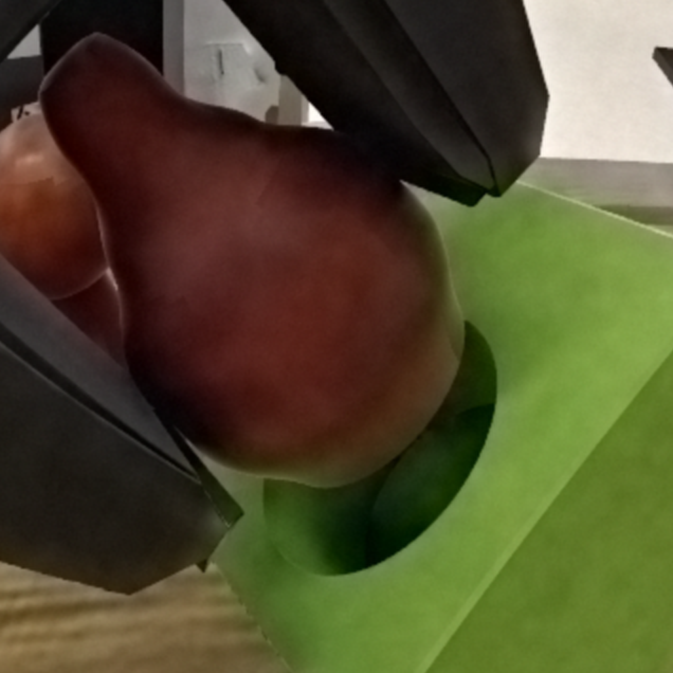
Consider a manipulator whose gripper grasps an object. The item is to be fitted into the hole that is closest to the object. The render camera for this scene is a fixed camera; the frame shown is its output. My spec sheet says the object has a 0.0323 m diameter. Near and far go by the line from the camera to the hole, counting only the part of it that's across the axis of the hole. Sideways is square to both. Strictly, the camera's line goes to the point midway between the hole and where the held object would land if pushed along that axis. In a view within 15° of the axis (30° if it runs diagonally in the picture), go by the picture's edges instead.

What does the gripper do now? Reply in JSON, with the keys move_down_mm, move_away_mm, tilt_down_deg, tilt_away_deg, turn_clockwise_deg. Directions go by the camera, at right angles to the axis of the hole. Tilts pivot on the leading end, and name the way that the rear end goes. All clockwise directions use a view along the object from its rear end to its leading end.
{"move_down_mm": 4.0, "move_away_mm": 0.3, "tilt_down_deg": 0, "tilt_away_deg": -1, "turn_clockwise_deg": 0}
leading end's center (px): (366, 379)
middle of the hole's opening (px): (370, 433)
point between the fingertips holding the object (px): (314, 325)
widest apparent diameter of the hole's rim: 300 px
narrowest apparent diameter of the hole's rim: 186 px
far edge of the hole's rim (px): (311, 376)
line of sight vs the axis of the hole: 52°
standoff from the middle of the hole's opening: 5.4 mm
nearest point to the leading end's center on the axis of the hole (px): (340, 407)
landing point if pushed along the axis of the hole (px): (394, 407)
